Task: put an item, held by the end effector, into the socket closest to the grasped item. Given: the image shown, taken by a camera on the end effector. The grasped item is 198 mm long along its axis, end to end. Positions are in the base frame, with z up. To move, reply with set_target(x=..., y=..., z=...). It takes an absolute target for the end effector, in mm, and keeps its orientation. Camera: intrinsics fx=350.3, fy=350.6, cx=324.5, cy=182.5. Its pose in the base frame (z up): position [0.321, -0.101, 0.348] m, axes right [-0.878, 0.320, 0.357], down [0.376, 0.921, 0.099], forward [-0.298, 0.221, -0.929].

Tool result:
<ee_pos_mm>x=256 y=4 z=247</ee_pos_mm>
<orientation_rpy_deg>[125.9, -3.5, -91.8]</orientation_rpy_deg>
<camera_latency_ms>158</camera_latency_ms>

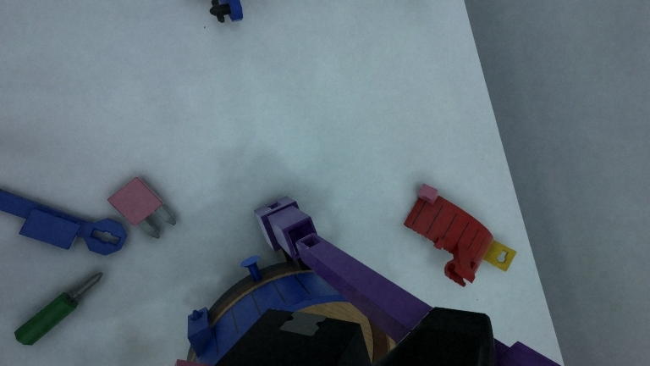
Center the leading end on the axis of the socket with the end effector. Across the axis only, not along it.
set_target(x=254, y=3, z=247)
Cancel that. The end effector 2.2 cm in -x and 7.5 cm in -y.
set_target(x=234, y=-71, z=247)
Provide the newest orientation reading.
[125.9, -3.5, -91.8]
